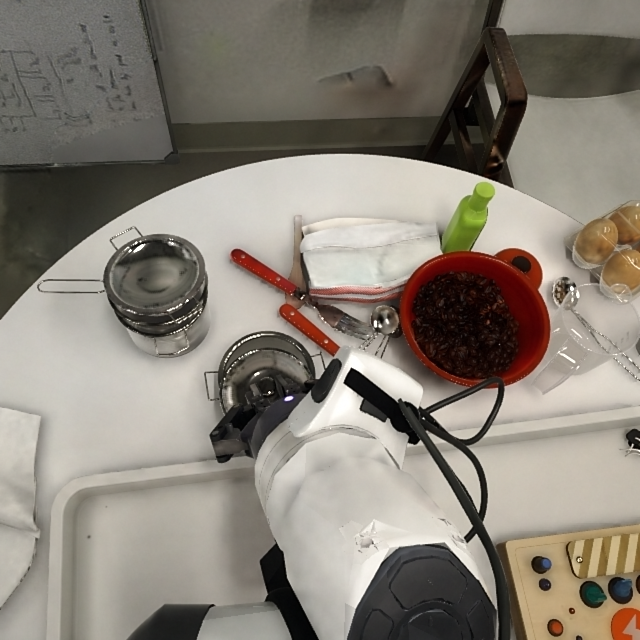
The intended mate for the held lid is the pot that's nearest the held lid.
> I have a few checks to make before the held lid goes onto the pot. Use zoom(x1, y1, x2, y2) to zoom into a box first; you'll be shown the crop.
zoom(100, 240, 370, 510)
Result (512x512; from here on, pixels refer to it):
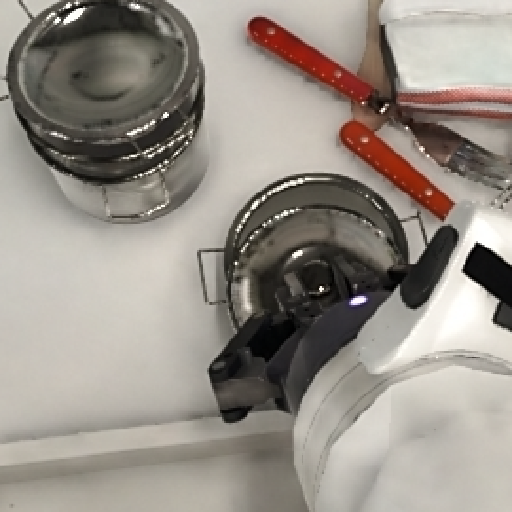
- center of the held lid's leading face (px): (317, 288)
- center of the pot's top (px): (316, 255)
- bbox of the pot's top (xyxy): [223, 171, 409, 344]
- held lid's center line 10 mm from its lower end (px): (317, 282)
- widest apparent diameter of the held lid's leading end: 182 px
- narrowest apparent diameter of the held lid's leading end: 171 px
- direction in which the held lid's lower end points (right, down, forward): [-0.05, 0.44, 0.90]
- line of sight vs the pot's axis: 20.2°
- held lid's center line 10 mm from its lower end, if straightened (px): (317, 282)
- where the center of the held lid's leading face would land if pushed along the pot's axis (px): (317, 293)
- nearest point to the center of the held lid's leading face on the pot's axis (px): (316, 249)
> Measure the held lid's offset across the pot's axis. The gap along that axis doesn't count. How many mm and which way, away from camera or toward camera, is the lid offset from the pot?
22 mm toward the camera.
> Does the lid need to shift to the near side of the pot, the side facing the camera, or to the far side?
far
